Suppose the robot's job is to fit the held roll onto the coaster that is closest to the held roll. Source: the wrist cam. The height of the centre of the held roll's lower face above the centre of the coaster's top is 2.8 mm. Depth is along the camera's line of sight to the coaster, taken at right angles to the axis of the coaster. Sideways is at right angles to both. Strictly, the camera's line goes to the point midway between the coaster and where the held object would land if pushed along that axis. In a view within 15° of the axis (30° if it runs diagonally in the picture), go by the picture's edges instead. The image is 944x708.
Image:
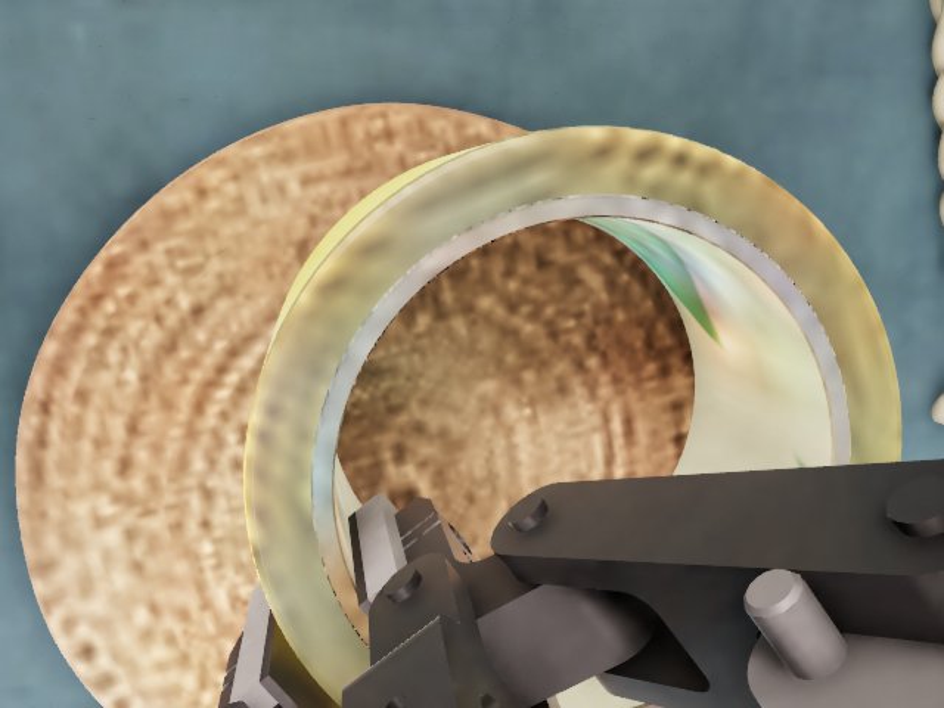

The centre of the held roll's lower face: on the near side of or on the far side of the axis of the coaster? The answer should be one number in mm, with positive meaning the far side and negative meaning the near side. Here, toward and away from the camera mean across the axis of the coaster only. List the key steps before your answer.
Leading end at [518, 400], coaster at [421, 493]
Gap along the axis ≈ 2.8 mm
Pushed straight on, it lands at [515, 398]
Its miss has a component of 34.7 px to the near side
Scale that way ≈ 4.66 px/mm
Offset = 34.7 / 4.66 = 7.4 mm
Answer: -7.4
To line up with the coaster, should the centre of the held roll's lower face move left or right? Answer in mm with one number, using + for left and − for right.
26.6
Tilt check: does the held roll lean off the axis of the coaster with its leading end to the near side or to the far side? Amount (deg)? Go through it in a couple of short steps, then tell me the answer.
If it were straight, the held roll would be seen about 17° from end-on
It's seen about 19° from end-on
Its tail end leans 19 - 17 = 2° to the far side, so its leading end points to the near side
Answer: Near side, 2 degrees
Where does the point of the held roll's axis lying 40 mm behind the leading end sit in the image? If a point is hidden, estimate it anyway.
[575, 460]
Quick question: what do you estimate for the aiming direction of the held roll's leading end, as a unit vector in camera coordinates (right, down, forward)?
[-0.17, -0.18, 0.97]
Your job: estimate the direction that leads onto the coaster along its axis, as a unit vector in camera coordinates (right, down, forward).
[-0.16, -0.16, 0.97]
